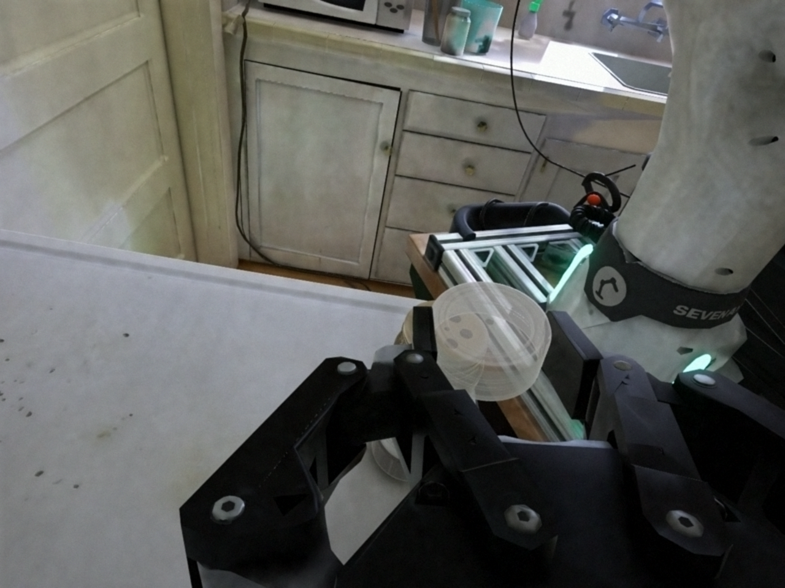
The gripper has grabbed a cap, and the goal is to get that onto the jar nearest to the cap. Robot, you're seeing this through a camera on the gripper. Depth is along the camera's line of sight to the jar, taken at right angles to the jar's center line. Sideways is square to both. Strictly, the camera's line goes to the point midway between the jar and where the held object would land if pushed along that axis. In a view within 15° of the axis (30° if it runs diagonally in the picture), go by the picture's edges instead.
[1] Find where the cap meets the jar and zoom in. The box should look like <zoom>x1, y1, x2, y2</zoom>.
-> <zoom>320, 200, 640, 520</zoom>
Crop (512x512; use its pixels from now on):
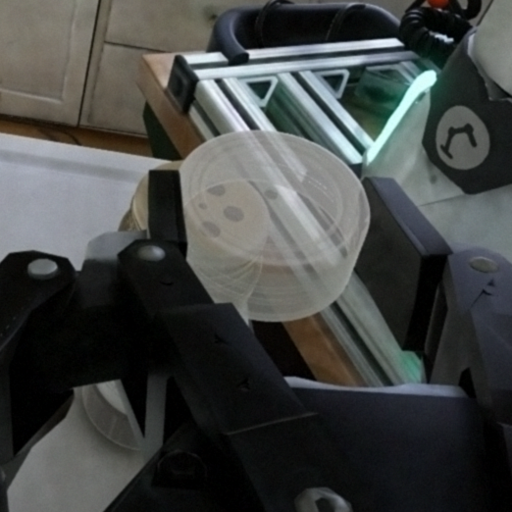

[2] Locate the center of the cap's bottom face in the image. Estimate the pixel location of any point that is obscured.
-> [259, 243]

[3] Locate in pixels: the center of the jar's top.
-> [203, 205]

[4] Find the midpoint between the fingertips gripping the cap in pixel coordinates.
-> [263, 205]

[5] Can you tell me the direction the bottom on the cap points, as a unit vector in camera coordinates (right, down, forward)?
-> [-0.01, 0.72, 0.69]

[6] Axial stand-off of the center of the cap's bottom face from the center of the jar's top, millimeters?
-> 16.3 mm

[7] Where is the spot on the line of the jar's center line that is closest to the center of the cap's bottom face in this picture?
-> [217, 163]

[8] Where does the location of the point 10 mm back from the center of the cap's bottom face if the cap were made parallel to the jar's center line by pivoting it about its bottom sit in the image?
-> [271, 215]

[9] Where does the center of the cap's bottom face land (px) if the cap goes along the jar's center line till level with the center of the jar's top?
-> [241, 285]

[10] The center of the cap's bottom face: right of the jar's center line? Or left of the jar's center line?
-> Right

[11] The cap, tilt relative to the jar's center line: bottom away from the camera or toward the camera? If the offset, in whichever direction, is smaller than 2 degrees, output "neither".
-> Away

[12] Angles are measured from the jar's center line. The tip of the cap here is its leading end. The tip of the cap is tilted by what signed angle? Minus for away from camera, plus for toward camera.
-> -5°

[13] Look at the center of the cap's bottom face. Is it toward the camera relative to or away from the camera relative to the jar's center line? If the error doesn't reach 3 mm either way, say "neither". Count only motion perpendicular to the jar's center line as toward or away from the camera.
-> Toward

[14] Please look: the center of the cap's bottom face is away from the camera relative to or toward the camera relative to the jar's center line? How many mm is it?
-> 23.2 mm toward

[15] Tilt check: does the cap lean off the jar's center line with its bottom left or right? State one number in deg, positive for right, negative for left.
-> 6
